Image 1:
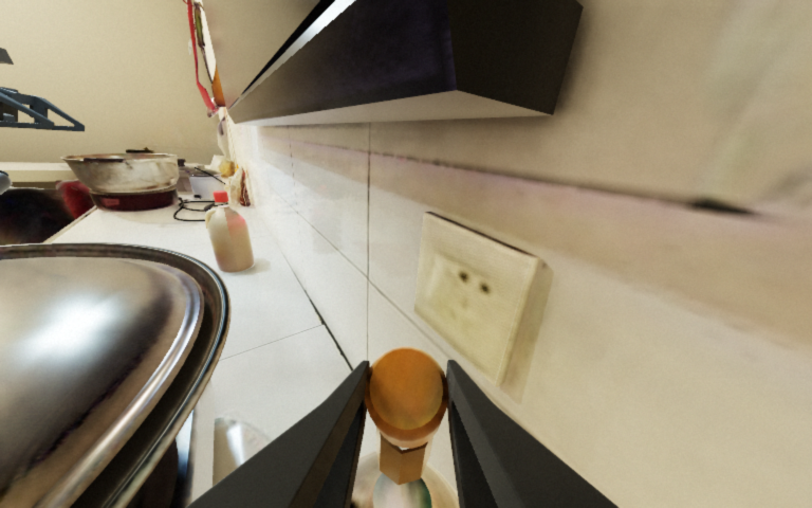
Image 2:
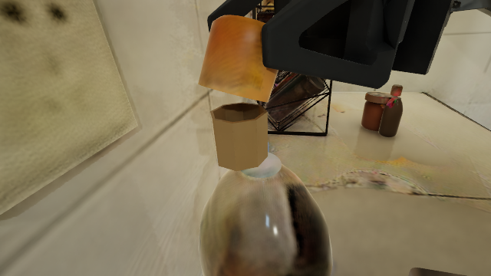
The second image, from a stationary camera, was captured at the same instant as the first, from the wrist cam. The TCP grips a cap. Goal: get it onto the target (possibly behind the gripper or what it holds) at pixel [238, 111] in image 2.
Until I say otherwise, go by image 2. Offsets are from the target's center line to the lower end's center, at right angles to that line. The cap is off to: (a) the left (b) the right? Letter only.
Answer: a
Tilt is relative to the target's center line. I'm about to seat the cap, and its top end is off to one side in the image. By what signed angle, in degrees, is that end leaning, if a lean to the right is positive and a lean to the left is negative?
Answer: 18°
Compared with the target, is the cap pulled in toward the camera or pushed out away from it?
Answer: Pulled in
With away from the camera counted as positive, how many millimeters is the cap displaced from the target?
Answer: -0.9 mm
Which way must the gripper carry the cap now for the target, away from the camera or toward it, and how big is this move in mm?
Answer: Away from the camera, 0.9 mm.
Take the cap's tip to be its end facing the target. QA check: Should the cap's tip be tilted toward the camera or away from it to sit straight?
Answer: The tip should be tilted 13° away from the camera.
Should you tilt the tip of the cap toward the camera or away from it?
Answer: away
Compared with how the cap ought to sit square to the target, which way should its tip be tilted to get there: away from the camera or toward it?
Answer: Away from the camera
